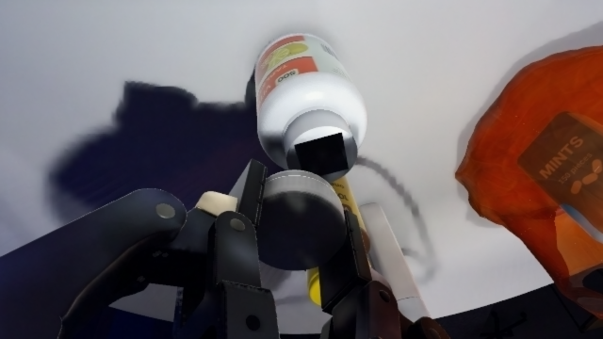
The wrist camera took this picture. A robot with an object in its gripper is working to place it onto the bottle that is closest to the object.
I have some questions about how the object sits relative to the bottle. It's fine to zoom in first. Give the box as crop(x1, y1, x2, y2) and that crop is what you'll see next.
crop(150, 60, 400, 310)
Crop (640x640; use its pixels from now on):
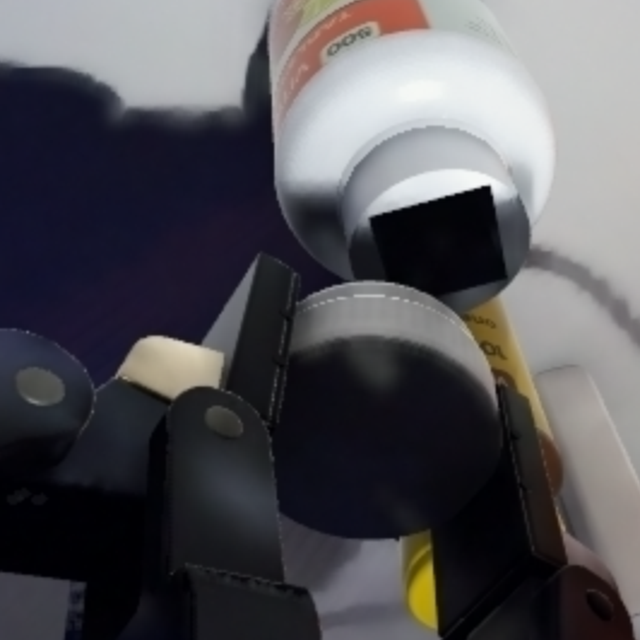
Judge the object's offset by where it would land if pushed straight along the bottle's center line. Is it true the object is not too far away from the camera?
No
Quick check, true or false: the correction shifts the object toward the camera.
True
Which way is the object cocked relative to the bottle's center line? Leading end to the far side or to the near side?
far side
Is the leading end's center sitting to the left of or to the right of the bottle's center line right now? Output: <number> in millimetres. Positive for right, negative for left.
-16.2
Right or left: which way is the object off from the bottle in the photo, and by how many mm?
Left, 16.2 mm
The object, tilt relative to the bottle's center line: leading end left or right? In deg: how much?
right, 6°
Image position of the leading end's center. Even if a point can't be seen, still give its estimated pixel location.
(371, 377)
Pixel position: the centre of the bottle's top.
(440, 249)
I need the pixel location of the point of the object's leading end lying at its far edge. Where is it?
(391, 460)
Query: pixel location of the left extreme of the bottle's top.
(350, 269)
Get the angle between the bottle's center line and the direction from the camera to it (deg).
38°
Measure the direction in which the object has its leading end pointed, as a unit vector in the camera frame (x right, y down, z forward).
[0.00, -0.50, 0.87]
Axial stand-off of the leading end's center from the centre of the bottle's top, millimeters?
17.7 mm
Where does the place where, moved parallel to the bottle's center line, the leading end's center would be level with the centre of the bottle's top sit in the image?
(360, 307)
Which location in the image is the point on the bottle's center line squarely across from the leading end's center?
(461, 316)
